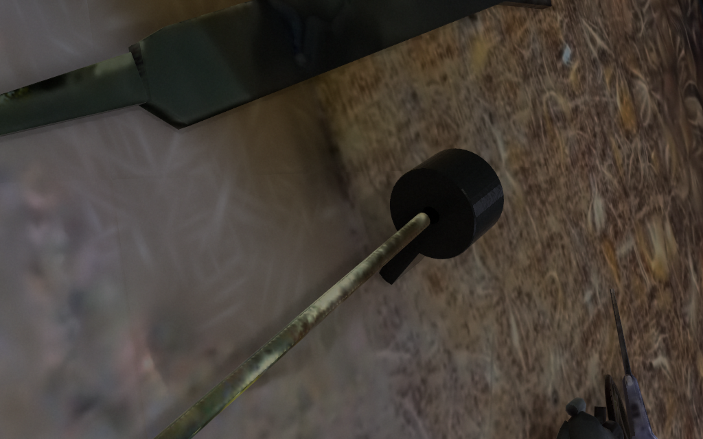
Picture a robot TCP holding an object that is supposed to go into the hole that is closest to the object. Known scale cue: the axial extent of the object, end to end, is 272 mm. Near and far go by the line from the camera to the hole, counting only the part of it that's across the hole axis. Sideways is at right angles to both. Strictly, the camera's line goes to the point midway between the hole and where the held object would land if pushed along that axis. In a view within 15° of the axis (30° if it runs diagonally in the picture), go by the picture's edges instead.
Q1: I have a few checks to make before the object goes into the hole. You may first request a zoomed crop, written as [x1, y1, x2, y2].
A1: [340, 190, 440, 290]
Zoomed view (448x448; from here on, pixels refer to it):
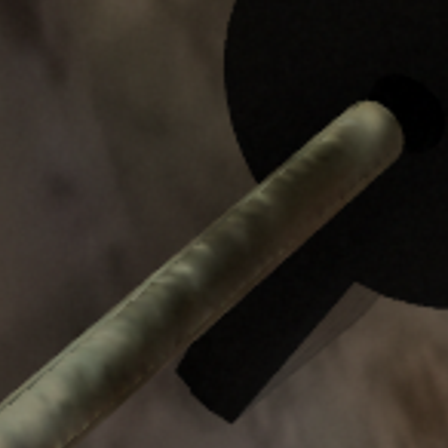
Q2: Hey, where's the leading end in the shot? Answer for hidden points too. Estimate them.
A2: [374, 132]
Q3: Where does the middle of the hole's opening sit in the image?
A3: [406, 113]
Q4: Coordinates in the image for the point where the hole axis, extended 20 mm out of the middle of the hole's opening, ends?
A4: [248, 232]
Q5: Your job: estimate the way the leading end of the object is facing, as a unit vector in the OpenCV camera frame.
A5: [0.60, -0.40, 0.69]
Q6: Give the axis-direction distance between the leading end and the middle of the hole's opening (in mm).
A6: 1.9 mm
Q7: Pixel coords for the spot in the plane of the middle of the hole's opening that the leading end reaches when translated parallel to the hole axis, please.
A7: [388, 122]
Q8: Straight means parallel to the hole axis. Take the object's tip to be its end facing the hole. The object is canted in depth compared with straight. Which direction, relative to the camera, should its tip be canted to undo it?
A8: Away from the camera
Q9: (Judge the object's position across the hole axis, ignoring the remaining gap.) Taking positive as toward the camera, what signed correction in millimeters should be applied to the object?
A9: +1.6 mm
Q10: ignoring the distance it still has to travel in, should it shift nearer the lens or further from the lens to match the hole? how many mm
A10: nearer the lens, 1.6 mm
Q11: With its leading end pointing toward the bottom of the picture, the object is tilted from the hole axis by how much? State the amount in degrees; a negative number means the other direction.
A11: -0.2
